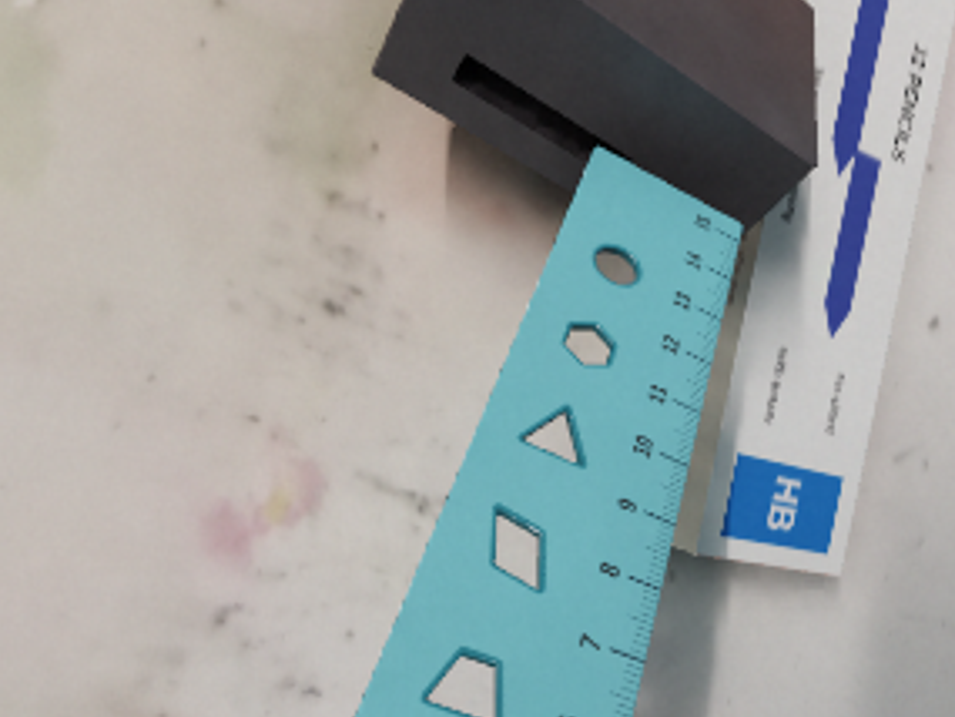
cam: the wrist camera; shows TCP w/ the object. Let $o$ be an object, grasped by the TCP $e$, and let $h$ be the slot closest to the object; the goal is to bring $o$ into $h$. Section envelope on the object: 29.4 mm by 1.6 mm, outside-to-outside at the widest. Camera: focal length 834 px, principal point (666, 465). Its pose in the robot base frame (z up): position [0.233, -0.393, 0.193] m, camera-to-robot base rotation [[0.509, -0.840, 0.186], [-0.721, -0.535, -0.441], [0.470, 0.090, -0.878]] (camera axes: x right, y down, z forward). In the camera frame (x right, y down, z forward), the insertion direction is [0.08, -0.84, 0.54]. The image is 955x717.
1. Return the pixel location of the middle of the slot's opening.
(545, 121)
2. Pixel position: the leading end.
(670, 188)
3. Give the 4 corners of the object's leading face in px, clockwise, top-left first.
(596, 143), (743, 224), (739, 230), (593, 150)
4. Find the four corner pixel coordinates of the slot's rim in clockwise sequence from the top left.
(465, 53), (633, 159), (616, 181), (451, 80)
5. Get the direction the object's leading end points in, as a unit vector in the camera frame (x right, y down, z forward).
[0.19, -0.80, 0.57]
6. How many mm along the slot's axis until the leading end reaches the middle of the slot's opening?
11 mm
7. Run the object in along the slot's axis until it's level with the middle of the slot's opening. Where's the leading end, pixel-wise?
(674, 148)
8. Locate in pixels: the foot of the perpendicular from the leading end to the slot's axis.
(535, 160)
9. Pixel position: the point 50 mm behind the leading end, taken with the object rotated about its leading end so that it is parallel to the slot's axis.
(643, 416)
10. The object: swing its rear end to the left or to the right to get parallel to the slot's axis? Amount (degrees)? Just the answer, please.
Right, 7.1 degrees
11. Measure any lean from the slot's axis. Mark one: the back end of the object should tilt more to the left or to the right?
right
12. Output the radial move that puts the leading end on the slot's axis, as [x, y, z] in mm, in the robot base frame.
[-9.1, 20.1, -9.0]
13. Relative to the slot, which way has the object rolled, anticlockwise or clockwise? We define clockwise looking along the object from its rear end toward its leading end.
Anticlockwise
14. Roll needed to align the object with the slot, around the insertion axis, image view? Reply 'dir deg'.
cw 9.6
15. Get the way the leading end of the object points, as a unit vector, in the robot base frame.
[0.87, 0.03, -0.48]
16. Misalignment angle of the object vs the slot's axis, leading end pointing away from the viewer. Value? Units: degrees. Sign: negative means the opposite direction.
+1.6
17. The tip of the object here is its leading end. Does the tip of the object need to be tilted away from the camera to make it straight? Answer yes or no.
no
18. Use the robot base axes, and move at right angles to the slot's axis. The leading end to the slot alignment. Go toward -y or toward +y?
+y
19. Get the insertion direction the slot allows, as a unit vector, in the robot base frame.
[0.85, 0.15, -0.51]
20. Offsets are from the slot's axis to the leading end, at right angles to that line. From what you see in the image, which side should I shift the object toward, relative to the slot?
The left
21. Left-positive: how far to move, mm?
24 mm
